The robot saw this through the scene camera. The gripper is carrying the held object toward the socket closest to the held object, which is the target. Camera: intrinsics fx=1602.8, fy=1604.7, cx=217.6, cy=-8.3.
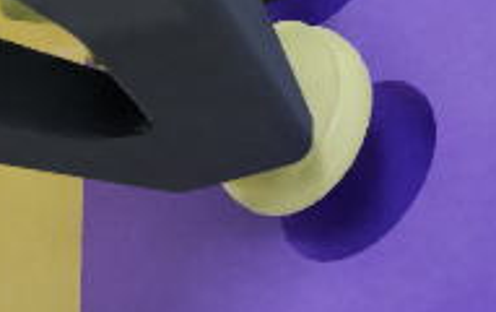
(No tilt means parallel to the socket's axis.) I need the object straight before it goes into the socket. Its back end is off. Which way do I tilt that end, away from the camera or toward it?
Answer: Away from the camera.
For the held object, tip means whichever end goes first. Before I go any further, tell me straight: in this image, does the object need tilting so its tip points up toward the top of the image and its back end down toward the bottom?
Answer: No
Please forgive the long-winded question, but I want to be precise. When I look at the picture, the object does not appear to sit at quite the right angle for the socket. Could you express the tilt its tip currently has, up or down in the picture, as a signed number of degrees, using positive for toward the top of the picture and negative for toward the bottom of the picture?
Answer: +5°
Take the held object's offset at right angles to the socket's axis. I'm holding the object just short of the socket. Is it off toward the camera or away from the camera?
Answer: It's off away from the camera.
